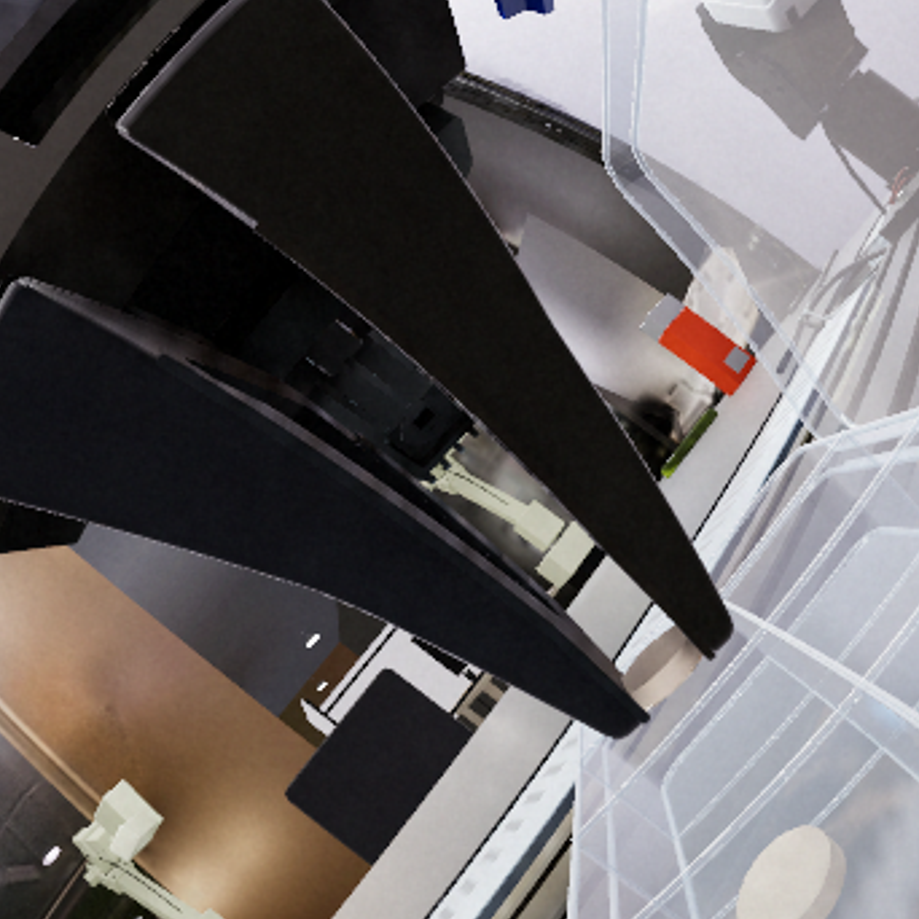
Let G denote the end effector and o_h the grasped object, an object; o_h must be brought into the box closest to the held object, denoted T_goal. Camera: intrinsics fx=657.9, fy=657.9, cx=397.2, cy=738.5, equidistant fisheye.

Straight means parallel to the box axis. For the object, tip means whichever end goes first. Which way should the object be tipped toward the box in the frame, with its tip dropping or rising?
rising

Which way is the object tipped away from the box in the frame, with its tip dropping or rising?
dropping

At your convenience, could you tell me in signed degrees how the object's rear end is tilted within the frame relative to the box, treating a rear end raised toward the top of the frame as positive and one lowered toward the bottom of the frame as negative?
+6°

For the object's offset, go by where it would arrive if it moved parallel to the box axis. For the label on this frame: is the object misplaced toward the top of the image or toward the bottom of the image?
Top

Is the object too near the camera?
Yes

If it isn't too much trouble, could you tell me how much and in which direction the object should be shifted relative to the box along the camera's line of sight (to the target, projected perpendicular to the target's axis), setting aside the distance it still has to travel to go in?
4.0 mm away from the camera

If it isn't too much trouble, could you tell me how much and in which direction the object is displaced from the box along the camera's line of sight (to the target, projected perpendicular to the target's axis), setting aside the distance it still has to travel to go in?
4.0 mm toward the camera
